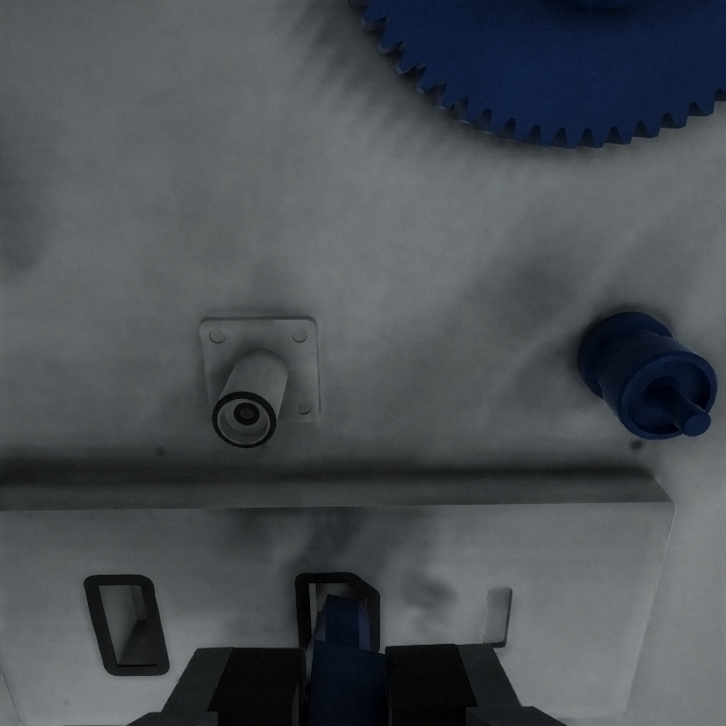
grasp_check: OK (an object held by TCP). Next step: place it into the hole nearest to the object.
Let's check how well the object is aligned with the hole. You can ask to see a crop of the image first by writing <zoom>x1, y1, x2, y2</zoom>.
<zoom>200, 476, 450, 726</zoom>
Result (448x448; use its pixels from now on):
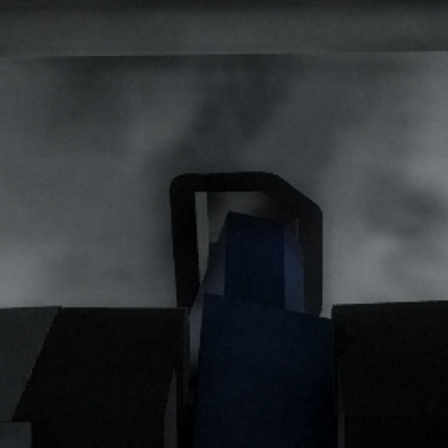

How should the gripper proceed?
It's lined up and straight, so push it straight in.
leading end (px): (243, 286)
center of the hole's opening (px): (247, 264)
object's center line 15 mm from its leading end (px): (238, 437)
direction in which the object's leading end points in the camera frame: [-0.01, -0.40, 0.91]
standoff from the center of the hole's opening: 2.2 mm
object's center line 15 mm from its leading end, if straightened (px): (237, 436)
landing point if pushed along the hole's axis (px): (244, 267)
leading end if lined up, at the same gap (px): (247, 282)
